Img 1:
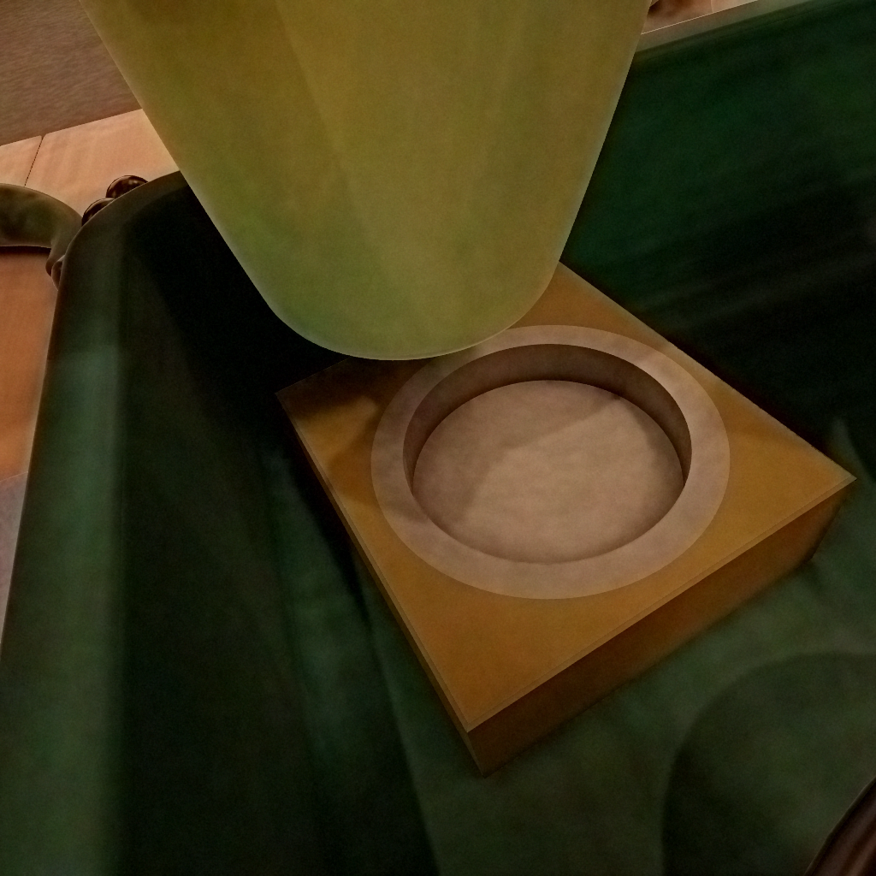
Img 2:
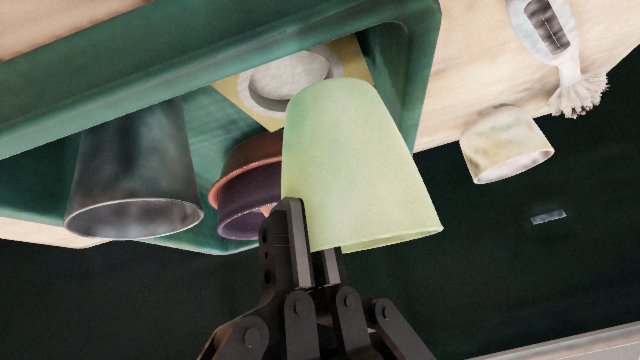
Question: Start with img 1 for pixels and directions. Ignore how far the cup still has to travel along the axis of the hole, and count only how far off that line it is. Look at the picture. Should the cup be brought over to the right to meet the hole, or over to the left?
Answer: right
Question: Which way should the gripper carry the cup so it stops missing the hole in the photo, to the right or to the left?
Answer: It should carry it to the right.
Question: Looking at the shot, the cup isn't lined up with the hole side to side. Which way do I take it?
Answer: Right
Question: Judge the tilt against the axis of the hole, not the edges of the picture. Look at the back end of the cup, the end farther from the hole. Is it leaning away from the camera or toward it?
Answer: Toward it
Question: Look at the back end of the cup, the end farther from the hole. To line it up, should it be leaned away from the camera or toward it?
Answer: Away
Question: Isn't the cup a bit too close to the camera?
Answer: No
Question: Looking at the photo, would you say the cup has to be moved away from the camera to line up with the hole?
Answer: No
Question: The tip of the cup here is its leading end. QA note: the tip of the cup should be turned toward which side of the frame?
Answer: Right
